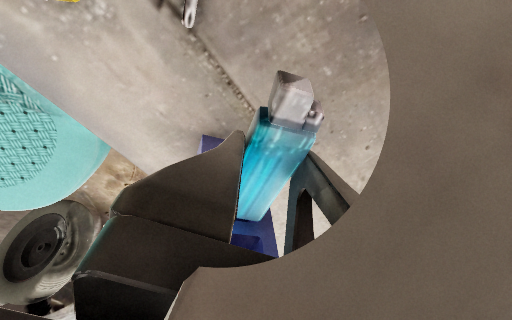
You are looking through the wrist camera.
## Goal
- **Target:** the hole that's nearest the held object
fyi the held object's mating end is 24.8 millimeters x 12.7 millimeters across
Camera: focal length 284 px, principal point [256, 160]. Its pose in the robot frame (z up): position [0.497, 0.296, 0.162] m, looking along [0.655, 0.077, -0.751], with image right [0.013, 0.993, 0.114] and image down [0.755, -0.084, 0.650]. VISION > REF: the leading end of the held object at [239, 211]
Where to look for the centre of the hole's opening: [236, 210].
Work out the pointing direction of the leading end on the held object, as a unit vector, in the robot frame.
[0.95, -0.30, -0.13]
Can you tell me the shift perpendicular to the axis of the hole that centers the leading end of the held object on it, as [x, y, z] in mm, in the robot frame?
[-0.5, -1.2, -1.1]
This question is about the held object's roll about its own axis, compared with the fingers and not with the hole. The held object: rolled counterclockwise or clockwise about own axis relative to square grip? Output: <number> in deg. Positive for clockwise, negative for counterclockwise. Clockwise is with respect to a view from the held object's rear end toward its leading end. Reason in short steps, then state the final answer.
Across its leading end, its midline runs from [218, 208] to [259, 214]
Square in the fingers, that would run from [218, 205] to [259, 217]
So it's rolled about 9° counterclockwise
So: -9
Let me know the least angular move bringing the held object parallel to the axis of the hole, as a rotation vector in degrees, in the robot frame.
[-3, -7, -4]
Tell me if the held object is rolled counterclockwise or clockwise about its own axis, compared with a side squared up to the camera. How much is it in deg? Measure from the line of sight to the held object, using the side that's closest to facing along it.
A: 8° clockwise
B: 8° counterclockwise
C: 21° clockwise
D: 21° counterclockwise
D
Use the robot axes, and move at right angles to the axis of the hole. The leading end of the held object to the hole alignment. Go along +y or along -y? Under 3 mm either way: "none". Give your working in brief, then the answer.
Move right ≈ -1.6 mm, along [0.33, 0.85, 0.41]
Move to the far side ≈ 0.5 mm, along [0.15, 0.38, -0.91]
y: -1.6 × 0.85 + 0.5 × 0.38 = -1.2 mm
So: none
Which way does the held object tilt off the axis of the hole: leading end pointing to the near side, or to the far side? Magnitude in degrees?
9° to the far side
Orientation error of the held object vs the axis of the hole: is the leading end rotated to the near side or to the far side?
far side
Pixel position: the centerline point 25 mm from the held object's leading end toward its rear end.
[252, 183]
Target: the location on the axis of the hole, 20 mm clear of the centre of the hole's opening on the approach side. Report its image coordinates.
[248, 185]
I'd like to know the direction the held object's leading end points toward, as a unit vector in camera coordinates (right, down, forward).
[-0.30, 0.65, 0.70]
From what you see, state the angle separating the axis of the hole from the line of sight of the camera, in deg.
44
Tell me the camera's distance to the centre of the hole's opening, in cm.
15.6 cm
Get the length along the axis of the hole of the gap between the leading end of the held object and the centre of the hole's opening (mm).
1.1
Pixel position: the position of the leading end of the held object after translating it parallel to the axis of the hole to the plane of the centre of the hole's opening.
[238, 212]
